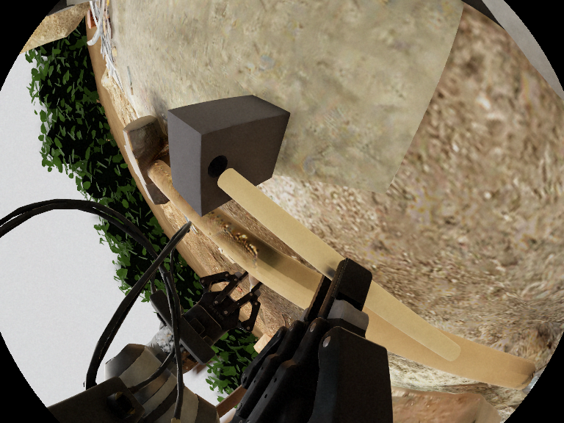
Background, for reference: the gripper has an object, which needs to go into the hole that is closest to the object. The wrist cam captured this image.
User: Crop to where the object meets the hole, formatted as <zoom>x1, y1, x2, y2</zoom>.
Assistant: <zoom>190, 130, 290, 230</zoom>
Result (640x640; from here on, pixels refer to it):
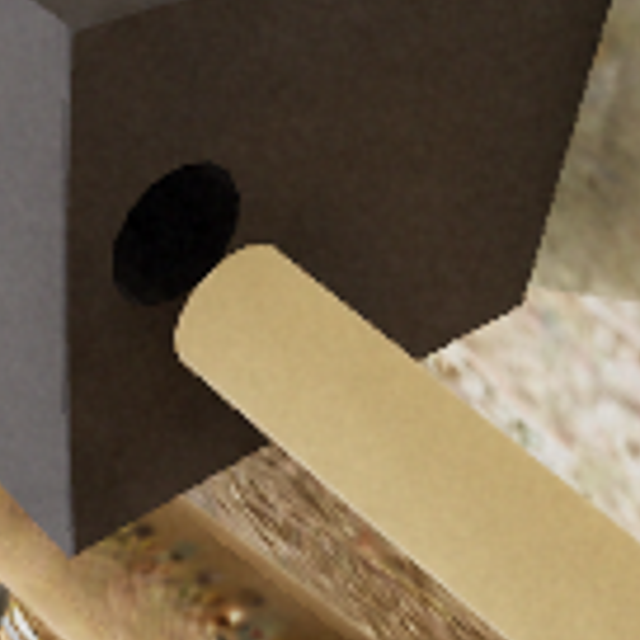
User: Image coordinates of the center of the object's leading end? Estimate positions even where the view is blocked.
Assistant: (216, 294)
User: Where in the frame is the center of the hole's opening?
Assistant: (177, 235)
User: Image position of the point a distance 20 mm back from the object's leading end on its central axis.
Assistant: (371, 418)
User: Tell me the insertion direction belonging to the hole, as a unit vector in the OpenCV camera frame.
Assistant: [-0.75, -0.59, 0.30]
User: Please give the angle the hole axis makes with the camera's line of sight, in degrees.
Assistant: 52
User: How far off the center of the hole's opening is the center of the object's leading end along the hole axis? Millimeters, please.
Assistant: 3.1 mm
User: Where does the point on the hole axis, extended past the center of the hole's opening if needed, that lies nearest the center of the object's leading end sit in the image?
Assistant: (197, 252)
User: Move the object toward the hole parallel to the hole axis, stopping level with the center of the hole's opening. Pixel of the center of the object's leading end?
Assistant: (196, 278)
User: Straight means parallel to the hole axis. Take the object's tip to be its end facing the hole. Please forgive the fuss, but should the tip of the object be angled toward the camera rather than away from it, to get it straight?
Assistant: No
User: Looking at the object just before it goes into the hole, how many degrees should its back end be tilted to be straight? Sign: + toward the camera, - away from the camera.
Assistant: +13°
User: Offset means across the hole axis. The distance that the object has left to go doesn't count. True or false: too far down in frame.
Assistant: True
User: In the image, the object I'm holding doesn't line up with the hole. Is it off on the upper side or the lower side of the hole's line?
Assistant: lower
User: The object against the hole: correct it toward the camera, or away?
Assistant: toward the camera
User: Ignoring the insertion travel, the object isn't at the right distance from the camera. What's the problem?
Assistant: It's too far from the camera.
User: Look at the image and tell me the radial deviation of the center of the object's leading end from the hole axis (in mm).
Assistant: 7.1
